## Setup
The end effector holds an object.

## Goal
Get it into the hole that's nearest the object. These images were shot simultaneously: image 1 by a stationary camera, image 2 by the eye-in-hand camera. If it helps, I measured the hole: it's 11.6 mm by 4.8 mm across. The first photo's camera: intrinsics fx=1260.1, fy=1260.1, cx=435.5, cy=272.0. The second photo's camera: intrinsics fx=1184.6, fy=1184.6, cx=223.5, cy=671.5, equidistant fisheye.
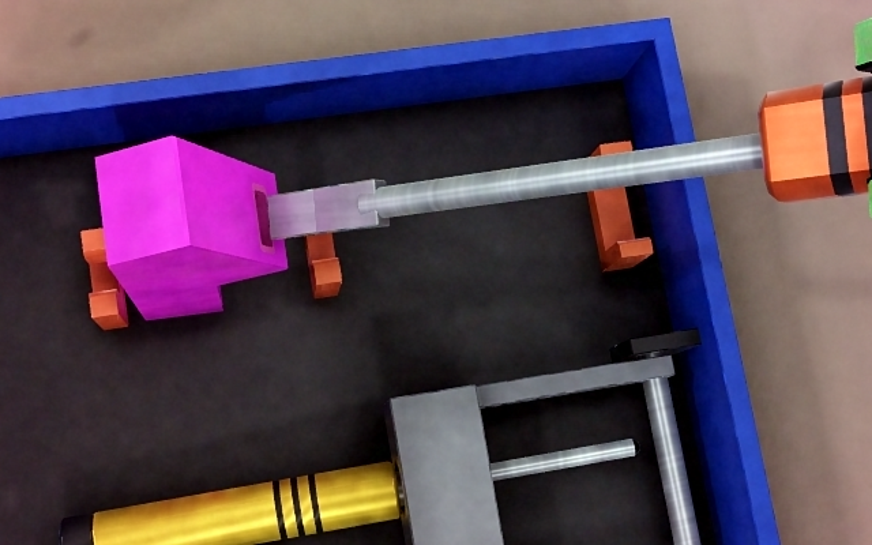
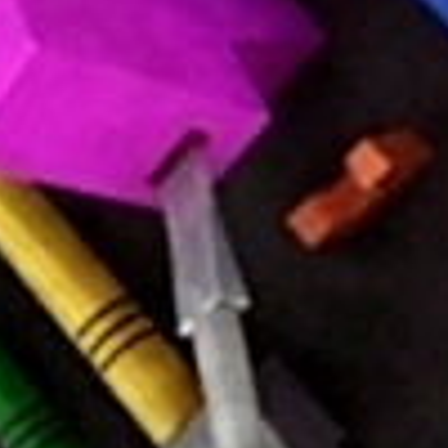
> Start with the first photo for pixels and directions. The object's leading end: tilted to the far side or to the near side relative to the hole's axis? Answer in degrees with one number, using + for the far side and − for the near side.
8
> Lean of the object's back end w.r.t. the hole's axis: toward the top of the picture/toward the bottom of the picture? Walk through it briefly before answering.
Leading end at (270, 217)
50 mm back along its center line: (495, 187)
If it were straight, that would be at (502, 159)
The difference has a component of 24.7 px toward the bottom of the picture
At about 5.36 px/mm, that's 24.7 / 5.36 = 4.6 mm
Its back end leans asin(4.6 / 50) = 5° that way, so its leading end points toward the top of the picture
So: Down
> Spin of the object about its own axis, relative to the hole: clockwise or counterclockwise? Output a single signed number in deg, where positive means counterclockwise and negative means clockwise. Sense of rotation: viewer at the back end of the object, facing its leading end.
5
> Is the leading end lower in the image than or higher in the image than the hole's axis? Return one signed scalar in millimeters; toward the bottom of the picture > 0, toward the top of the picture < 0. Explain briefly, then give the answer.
Leading end at (270, 217), hole at (263, 218)
Gap along the axis ≈ 1.6 mm
Pushed straight in, it lands at (262, 219)
Its miss has a component of 1.0 px toward the bottom of the picture
Scale that way ≈ 4.94 px/mm
Offset = 1.0 / 4.94 = 0.2 mm
So: 0.2
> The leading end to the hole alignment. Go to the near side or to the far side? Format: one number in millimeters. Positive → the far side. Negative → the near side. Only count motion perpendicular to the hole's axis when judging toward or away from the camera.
0.3
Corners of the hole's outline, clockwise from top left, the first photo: (253, 189), (265, 193), (272, 247), (261, 244)
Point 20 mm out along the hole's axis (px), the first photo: (352, 196)
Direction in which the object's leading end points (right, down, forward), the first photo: [-0.89, 0.09, 0.44]
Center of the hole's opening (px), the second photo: (179, 159)
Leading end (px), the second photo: (180, 168)
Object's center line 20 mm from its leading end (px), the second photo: (205, 282)
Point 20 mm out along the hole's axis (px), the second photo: (229, 264)
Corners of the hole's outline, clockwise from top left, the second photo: (190, 126), (217, 134), (169, 190), (142, 183)
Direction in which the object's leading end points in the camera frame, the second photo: [-0.18, -0.94, 0.28]
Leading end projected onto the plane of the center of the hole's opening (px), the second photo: (176, 160)
